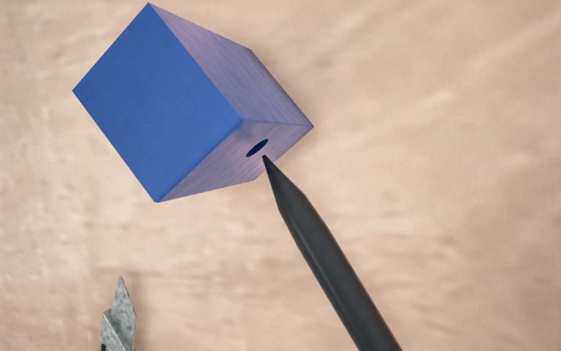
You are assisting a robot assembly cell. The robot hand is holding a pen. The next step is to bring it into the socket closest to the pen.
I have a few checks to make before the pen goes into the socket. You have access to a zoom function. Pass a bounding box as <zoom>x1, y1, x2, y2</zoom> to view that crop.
<zoom>220, 90, 370, 240</zoom>
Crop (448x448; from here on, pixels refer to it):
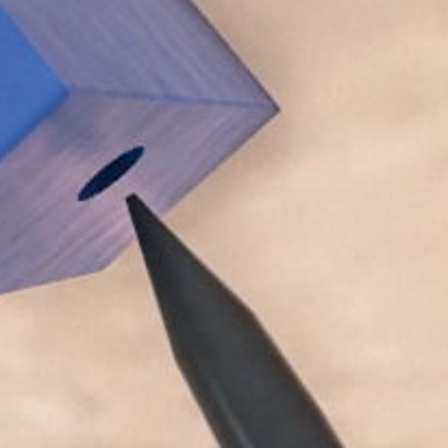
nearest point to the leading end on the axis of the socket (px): (131, 199)
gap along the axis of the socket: 3 mm
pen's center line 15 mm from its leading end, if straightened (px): (239, 333)
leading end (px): (129, 196)
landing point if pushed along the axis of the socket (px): (109, 170)
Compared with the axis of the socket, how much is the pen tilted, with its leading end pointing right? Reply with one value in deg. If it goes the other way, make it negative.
7
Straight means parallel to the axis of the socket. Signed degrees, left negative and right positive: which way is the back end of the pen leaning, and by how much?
-7°
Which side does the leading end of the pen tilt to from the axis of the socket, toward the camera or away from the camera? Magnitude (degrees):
away, 1°
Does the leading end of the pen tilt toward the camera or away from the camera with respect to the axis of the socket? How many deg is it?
away, 1°
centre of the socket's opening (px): (110, 173)
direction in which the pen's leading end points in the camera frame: [-0.51, -0.85, 0.16]
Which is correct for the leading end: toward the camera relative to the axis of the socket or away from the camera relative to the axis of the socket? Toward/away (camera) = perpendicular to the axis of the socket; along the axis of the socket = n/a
toward
